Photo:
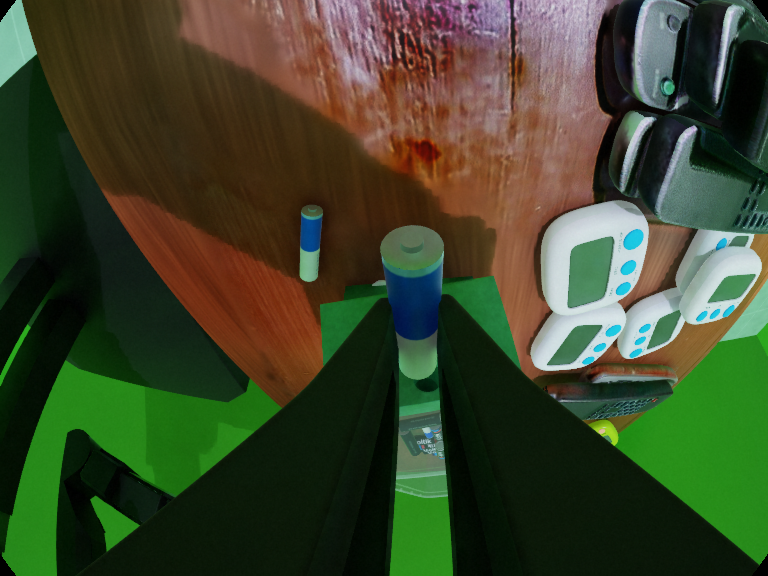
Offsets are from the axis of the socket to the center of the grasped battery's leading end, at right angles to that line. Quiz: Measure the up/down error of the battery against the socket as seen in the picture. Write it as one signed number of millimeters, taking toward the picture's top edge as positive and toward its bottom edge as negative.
-2.7 mm

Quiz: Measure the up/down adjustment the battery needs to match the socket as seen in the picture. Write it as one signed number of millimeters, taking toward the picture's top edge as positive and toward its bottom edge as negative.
+2.7 mm

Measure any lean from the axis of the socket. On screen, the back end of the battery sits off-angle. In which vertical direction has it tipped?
Up

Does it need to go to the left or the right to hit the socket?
right
